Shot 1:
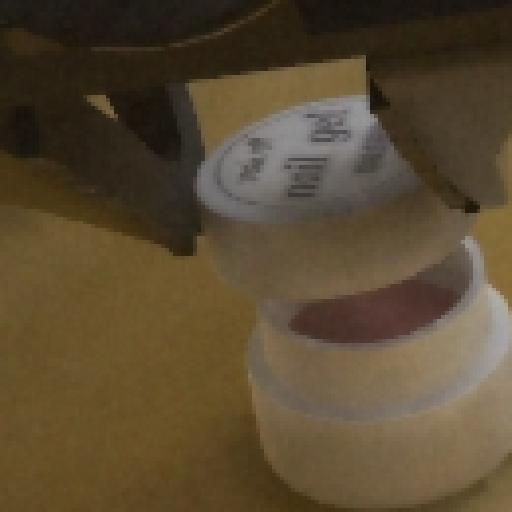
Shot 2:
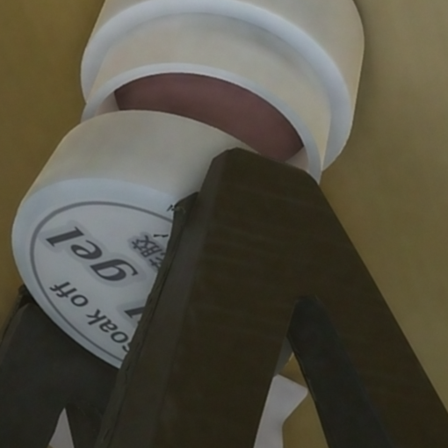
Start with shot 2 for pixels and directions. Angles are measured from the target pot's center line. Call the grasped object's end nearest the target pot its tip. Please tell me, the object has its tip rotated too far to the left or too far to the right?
Too far to the right.

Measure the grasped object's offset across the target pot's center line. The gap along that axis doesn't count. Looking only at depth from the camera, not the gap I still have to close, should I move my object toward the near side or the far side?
Toward the near side.

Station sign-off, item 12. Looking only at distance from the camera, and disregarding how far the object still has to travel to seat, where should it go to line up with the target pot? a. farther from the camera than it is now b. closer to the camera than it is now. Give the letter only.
b

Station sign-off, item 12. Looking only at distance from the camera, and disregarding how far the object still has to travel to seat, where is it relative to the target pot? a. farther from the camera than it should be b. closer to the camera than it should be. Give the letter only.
a
